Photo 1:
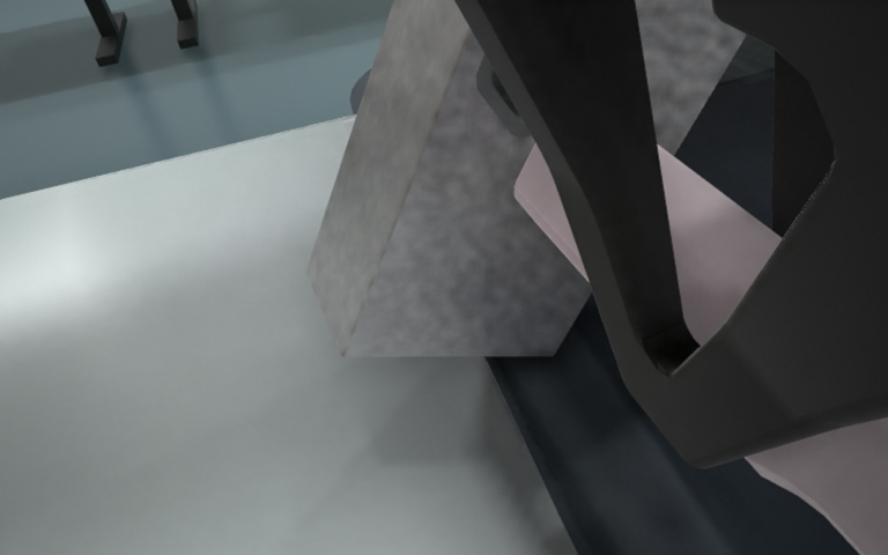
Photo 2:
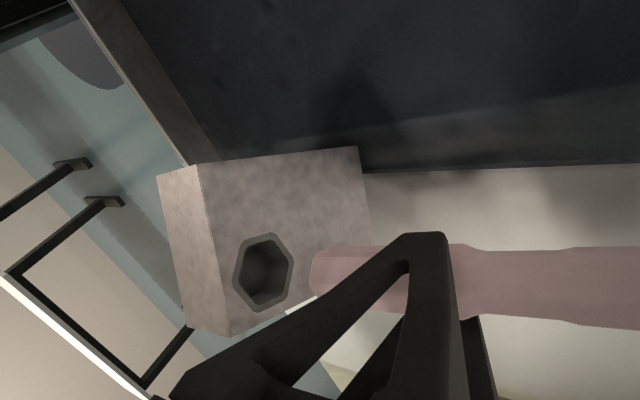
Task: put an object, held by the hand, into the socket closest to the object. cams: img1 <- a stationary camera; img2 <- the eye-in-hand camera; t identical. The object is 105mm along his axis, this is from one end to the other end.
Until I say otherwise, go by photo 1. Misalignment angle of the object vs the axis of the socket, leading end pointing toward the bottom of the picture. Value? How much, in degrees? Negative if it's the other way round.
-2
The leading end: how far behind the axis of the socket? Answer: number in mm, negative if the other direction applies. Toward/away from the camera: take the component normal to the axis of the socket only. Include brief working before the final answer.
Photo 1: leading end at (569, 166), socket at (553, 59)
Photo 2: leading end at (326, 275), socket at (265, 271)
Let g be the gap along the axis, d the offset away from photo 1's camera, and s the offset downward in photo 1
s ≈ 12.7 mm
In photo 1 it looks 11.9 mm out along the axis: 0.63 g + 0.77 d - 0.06 s = 11.9
In photo 2 it looks 0.2 mm across the axis (down is positive): -1.0 d - 0.08 s = 0.2
Solving: g = 21.6 mm, d = -1.2 mm
Final answer: -1.2
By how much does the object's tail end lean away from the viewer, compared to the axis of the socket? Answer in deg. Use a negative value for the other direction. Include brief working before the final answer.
Leading end at (569, 166)
50 mm back along its center line: (805, 386)
If it were straight, that would be at (813, 375)
The difference has a component of 2.6 px away from the viewer
At about 3.35 px/mm, that's 2.6 / 3.35 = 0.8 mm
Its tail end leans asin(0.8 / 50) = 1° that way, so its leading end points toward the viewer
Final answer: 1
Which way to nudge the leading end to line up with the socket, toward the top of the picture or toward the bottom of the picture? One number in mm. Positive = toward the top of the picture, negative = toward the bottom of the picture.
12.7
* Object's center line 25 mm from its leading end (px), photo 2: (381, 277)
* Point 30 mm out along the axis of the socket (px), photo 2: (319, 274)
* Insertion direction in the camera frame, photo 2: [-0.72, 0.08, 0.69]
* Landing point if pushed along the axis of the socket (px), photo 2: (288, 273)
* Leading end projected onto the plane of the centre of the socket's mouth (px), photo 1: (507, 113)
